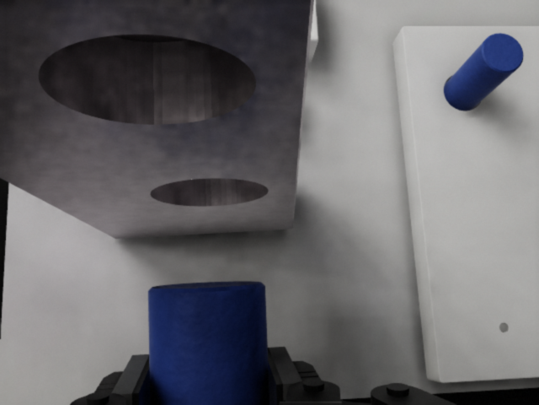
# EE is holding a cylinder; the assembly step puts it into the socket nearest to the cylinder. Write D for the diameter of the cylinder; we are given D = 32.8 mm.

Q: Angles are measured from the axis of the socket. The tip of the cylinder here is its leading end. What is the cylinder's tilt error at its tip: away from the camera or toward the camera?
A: The tip is off by 7° toward the camera.
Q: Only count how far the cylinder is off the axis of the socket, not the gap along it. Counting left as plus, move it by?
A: -1.6 mm
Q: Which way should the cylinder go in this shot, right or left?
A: It should go right.
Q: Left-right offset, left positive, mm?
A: 1.6 mm
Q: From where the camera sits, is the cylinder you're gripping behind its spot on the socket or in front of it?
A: Behind
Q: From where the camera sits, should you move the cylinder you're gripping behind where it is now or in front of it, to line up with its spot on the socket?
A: In front
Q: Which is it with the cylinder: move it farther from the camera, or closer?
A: Move it closer to the camera, 2.7 mm.
